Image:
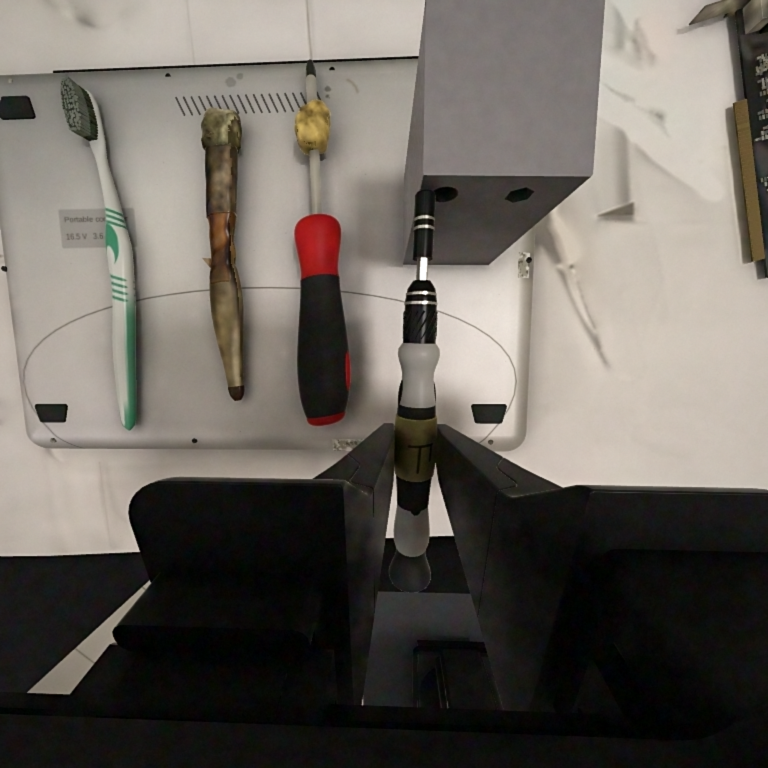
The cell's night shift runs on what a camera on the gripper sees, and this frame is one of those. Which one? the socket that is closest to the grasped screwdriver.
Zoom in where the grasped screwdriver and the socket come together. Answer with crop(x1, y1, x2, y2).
crop(340, 140, 500, 300)
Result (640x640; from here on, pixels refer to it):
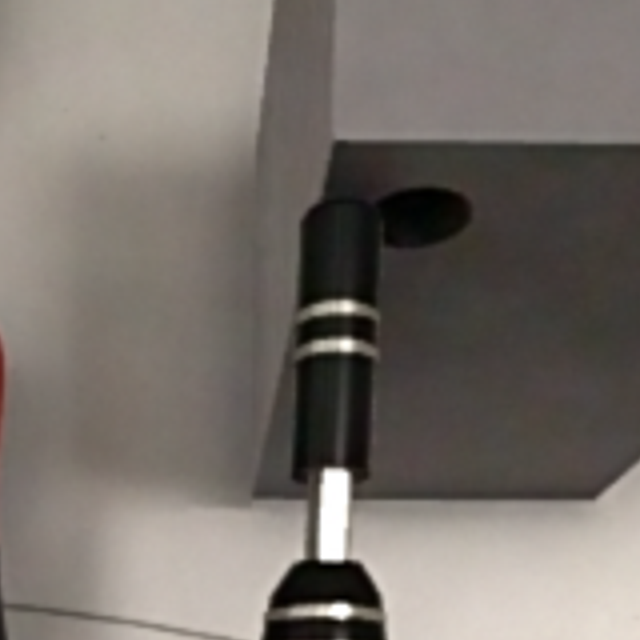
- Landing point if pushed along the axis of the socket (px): (341, 195)
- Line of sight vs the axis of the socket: 62 deg
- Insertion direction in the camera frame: [0.00, -1.00, -0.09]
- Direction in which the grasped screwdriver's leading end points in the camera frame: [0.02, -0.98, -0.17]
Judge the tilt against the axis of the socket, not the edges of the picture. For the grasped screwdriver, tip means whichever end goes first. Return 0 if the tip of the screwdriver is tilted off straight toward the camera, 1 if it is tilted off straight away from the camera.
0
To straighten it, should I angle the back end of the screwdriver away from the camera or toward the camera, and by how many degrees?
Toward the camera, 4 degrees
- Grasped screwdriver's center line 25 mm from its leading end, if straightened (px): (335, 540)
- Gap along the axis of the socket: 2 mm
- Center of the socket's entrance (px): (416, 219)
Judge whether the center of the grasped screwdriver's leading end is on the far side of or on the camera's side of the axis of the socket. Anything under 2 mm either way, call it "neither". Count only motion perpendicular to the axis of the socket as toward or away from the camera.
Camera's side
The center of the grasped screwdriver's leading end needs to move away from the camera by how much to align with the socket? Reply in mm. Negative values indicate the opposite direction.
+4
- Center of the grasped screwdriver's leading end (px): (341, 216)
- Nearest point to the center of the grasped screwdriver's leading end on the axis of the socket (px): (416, 239)
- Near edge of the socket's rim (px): (419, 189)
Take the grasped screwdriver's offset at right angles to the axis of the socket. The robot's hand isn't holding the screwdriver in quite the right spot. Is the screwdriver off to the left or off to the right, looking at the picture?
It's off to the left.
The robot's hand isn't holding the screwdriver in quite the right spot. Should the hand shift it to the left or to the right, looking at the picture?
It should shift it to the right.
